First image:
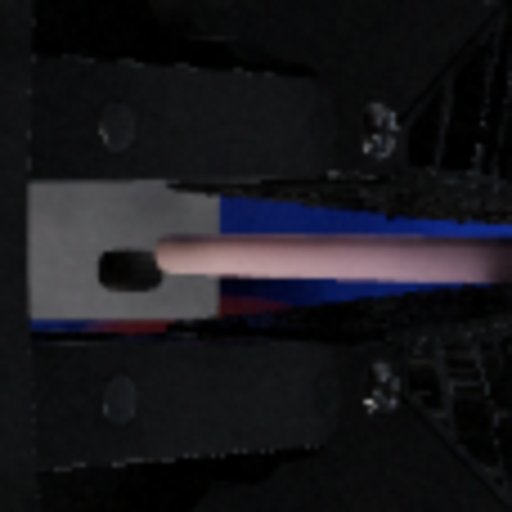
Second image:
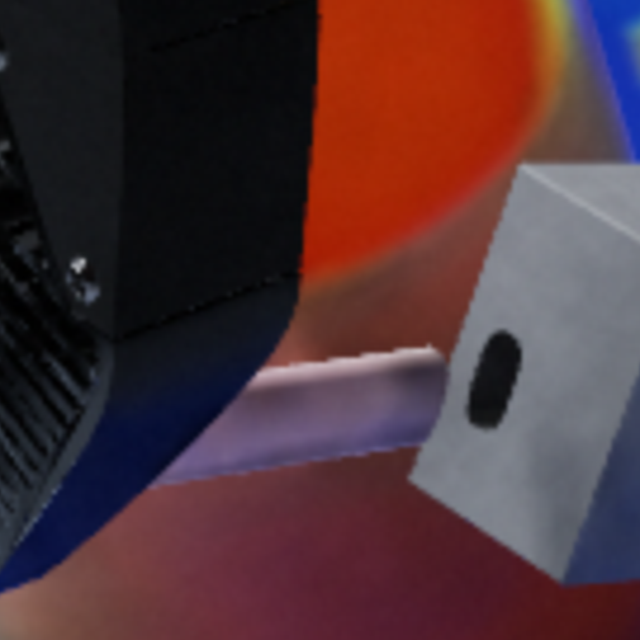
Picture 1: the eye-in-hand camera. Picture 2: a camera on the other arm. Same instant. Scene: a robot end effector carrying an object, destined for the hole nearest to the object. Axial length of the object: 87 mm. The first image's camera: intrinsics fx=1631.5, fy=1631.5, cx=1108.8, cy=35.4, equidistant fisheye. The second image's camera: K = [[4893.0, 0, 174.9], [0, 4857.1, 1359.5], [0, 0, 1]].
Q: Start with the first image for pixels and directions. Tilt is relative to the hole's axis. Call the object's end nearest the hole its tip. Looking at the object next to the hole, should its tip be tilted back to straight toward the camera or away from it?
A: Its tip should be tilted back away from the camera.
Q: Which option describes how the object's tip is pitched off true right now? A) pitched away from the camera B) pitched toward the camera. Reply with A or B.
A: B
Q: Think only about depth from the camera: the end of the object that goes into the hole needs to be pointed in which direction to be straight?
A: Away from the camera
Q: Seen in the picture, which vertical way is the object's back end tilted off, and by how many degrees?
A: Up, 1.8°
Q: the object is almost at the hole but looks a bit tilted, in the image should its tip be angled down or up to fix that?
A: its tip should be angled up.
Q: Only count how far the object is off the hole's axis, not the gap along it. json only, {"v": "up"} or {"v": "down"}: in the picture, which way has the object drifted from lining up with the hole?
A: {"v": "up"}
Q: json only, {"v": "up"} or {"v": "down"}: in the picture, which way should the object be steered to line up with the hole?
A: {"v": "down"}
